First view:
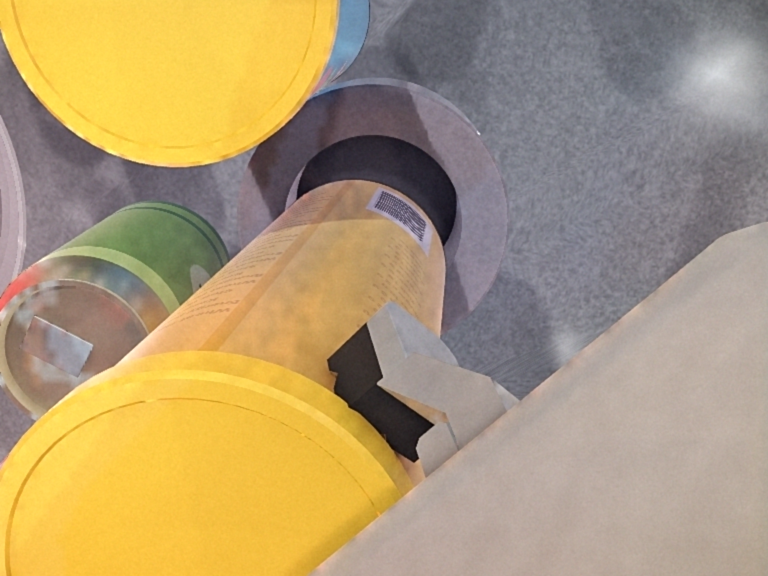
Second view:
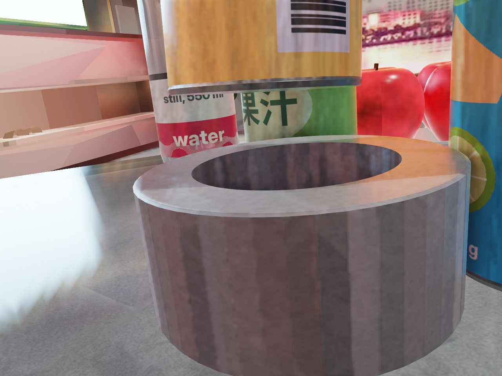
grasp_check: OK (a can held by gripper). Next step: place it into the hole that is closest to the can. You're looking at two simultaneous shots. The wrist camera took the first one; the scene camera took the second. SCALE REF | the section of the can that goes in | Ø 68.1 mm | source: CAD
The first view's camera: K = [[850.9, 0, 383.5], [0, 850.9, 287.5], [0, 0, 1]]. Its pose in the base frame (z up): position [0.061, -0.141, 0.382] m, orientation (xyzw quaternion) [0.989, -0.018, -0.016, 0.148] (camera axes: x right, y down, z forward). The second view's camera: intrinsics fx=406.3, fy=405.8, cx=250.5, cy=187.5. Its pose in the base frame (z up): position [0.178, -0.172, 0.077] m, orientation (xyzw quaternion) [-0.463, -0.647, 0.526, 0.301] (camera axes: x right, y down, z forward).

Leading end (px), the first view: (356,267)
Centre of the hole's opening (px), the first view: (372,224)
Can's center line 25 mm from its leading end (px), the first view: (348,284)
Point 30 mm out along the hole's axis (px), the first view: (369,242)
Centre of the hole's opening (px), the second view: (293,161)
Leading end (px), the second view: (264,90)
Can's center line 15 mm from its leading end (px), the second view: (262,47)
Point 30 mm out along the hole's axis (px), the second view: (287,73)
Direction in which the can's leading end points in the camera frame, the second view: [0.05, 0.97, 0.22]
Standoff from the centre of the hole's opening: 24.7 mm
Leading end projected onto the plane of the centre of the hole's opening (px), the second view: (270,157)
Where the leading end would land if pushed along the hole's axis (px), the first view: (360,251)
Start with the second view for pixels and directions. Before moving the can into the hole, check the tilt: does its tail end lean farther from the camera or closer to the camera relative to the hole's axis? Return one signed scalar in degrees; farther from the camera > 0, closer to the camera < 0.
3
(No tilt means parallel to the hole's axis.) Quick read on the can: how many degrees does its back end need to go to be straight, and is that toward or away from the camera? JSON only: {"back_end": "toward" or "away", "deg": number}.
{"back_end": "toward", "deg": 3}
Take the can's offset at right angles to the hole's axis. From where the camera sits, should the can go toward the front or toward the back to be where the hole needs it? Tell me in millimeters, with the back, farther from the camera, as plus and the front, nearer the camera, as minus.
-9.1 mm
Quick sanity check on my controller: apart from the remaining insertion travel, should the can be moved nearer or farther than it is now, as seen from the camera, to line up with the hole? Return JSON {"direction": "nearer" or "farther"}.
{"direction": "nearer"}
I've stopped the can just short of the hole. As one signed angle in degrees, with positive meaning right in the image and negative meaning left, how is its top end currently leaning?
3°
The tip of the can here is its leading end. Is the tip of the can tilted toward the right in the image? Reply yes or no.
no
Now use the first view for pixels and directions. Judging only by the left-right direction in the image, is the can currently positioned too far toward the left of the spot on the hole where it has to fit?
Yes
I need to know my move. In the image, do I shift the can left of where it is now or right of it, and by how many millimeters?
Right of it, 5.3 mm
